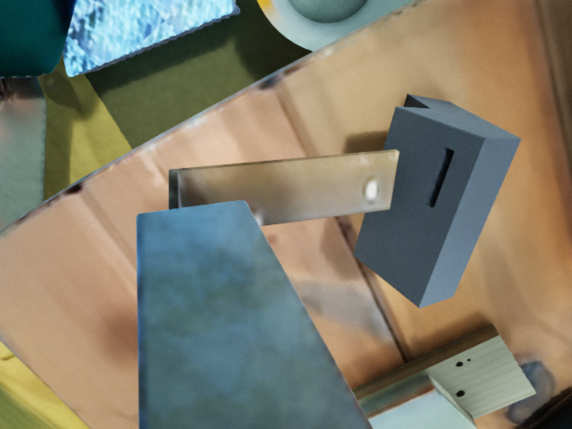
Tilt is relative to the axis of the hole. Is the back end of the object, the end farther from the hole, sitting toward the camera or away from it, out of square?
Away from it
